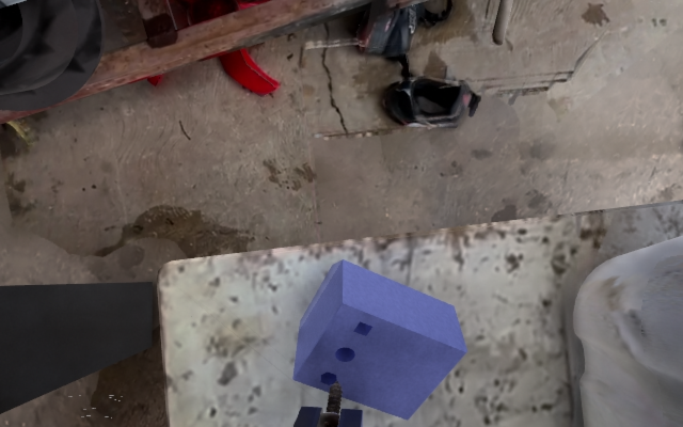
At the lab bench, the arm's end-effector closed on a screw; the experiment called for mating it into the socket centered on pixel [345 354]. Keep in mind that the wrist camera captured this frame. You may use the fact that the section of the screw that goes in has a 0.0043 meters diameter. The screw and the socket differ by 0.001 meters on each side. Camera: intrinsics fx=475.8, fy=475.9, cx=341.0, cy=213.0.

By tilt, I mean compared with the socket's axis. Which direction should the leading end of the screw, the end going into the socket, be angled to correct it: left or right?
left

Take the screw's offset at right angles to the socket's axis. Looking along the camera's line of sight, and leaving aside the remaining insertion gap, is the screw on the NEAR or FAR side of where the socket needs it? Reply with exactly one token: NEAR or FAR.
FAR

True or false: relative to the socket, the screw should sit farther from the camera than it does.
False

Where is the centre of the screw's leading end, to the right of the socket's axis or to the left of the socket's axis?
left

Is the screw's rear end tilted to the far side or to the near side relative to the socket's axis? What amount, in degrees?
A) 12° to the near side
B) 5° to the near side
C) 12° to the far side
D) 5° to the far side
D

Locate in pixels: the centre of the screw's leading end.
(336, 382)

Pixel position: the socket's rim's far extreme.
(345, 361)

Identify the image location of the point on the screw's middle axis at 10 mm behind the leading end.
(332, 408)

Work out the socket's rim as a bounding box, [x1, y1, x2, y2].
[335, 347, 354, 361]

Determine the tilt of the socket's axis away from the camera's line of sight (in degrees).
46

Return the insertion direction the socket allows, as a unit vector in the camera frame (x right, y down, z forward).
[0.01, -0.49, 0.87]

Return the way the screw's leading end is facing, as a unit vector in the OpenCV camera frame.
[0.12, -0.55, 0.83]

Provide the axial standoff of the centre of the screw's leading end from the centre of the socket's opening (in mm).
3.1
